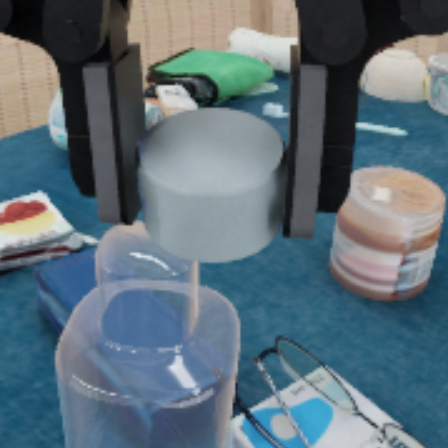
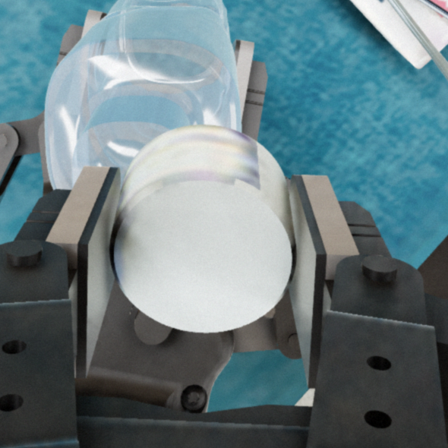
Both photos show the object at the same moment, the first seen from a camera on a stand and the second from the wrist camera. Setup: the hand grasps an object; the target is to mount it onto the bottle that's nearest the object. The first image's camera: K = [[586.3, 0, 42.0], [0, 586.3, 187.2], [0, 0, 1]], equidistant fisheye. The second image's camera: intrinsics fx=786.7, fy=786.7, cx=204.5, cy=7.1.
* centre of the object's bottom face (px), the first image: (212, 210)
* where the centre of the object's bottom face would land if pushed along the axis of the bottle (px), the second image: (205, 180)

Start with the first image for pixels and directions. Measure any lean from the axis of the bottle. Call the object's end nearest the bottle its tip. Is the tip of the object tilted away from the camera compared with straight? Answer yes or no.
yes

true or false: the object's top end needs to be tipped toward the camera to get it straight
false
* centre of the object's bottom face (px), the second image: (205, 201)
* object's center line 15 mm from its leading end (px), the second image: (203, 248)
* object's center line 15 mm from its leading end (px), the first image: (211, 157)
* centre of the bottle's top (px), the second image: (130, 180)
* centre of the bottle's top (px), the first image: (147, 246)
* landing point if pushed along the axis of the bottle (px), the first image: (211, 250)
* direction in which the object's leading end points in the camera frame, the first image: [0.19, 0.79, 0.58]

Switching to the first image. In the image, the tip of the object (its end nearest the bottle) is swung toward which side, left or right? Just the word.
right

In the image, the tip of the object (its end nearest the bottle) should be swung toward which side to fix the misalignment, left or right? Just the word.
left

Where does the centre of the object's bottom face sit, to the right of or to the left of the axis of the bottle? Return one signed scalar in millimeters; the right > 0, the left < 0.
15.9

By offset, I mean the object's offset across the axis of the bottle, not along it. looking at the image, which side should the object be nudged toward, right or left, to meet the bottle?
left
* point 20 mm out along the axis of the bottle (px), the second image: (119, 220)
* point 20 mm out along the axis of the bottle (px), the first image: (144, 173)
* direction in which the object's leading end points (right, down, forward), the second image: [0.02, -0.35, 0.94]

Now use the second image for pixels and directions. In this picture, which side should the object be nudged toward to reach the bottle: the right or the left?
It should be nudged toward the left.

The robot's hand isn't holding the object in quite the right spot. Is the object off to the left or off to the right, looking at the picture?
It's off to the right.
